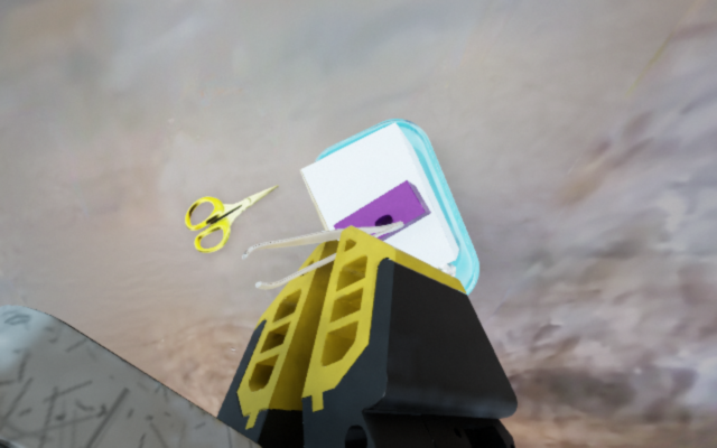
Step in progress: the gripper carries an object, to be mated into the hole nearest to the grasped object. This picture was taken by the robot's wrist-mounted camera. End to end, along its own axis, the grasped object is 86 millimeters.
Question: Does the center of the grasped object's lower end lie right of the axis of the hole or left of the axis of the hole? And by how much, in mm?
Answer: 13.0 mm right

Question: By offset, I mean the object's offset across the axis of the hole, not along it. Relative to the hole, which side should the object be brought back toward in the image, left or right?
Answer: Left
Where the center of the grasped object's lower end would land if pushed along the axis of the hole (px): [409, 224]

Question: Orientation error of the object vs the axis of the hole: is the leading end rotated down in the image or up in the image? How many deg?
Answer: 7° up

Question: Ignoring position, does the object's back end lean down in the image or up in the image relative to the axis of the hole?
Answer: Down

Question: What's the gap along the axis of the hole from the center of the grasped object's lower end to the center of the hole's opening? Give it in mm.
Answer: Hard to tell when looking along the axis: probably 15 to 37 mm. A side view would help.
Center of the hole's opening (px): [383, 222]
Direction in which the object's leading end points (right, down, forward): [0.54, -0.14, 0.83]

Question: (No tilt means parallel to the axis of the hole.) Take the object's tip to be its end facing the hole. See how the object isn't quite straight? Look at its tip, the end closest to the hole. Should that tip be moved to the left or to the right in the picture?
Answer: Left

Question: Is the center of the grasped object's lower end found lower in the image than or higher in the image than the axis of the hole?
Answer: Lower

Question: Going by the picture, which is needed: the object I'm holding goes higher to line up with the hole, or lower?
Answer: higher
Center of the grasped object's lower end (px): [400, 224]
